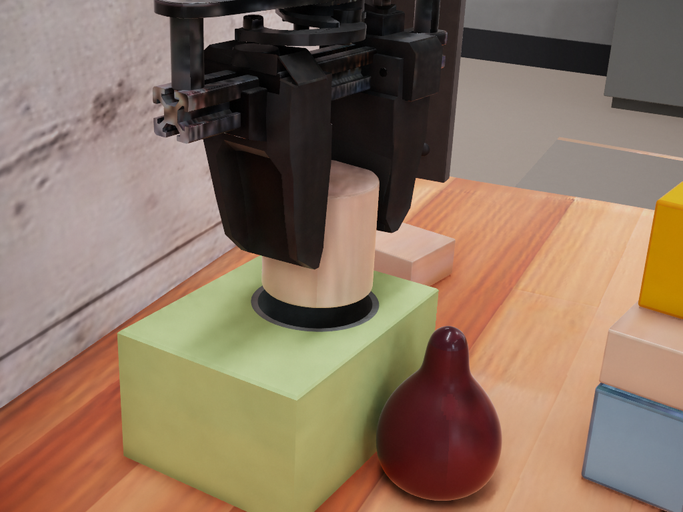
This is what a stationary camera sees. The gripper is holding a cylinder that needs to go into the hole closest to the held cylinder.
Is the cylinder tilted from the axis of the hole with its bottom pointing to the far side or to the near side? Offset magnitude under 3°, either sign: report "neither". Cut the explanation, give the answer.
neither

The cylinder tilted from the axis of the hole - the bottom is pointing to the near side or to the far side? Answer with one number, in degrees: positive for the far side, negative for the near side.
0.0

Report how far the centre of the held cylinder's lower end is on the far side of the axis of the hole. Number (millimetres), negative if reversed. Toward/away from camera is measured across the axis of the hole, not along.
-3

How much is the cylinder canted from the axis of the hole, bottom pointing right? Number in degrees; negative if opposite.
-0.1
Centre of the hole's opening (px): [315, 301]
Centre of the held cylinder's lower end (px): [317, 284]
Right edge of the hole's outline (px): [372, 303]
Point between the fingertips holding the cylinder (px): [318, 238]
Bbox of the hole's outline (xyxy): [257, 277, 372, 328]
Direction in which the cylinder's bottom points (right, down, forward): [-0.05, 0.92, 0.40]
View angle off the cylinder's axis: 64.8°
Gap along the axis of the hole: 6 mm
